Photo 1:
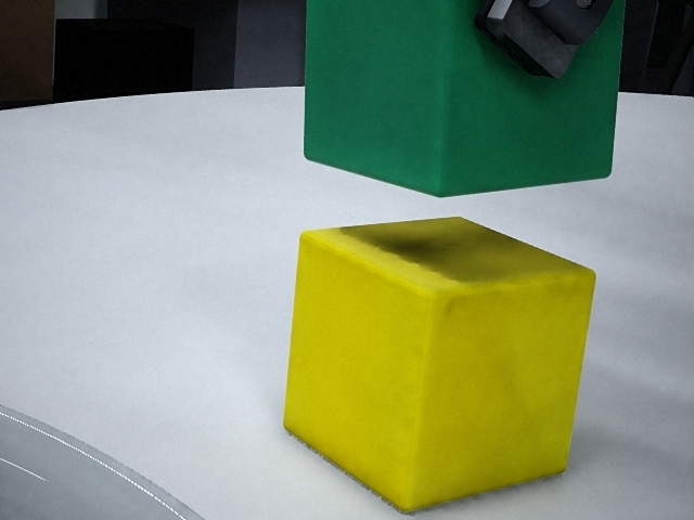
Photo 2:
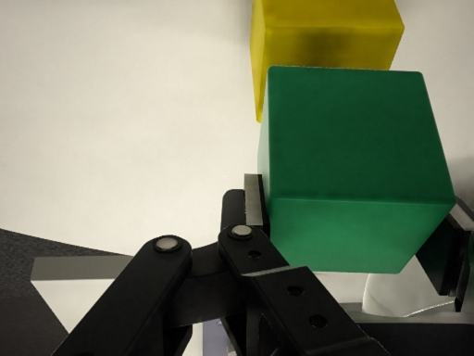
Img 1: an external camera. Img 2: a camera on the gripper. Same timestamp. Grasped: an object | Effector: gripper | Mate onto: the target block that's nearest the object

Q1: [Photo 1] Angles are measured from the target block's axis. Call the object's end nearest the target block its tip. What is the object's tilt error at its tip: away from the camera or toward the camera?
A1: The tip is off by 2° toward the camera.
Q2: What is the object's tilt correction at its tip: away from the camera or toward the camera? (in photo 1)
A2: The tip needs 2° away from the camera.
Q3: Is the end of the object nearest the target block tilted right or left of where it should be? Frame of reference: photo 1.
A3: right
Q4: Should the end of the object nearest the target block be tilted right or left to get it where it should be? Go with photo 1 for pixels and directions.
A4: left
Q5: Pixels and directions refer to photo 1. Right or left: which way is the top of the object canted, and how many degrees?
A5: Left, 4 degrees
